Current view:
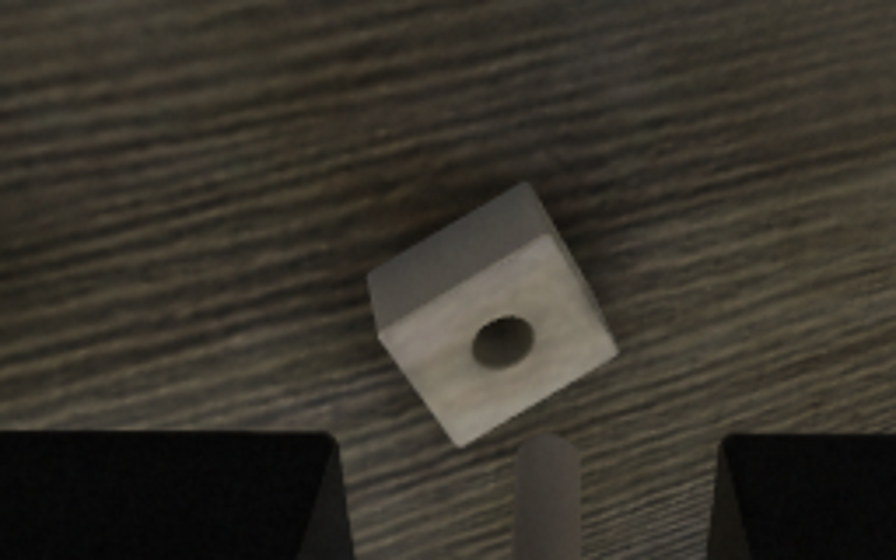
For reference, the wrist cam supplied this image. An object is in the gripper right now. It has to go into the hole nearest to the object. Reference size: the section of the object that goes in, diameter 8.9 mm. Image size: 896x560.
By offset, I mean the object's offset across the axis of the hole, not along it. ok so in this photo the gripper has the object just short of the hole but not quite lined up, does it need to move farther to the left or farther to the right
farther to the left
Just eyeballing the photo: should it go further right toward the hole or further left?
It should go further left.
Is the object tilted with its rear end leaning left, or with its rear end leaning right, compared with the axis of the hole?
Left
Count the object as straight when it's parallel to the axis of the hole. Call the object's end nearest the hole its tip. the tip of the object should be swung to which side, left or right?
left
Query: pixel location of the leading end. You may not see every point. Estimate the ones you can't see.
[547, 455]
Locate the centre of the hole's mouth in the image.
[503, 344]
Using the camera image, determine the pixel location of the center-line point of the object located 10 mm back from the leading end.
[546, 518]
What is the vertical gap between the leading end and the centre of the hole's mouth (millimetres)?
22.7 mm
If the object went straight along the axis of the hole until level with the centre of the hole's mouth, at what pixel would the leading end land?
[509, 342]
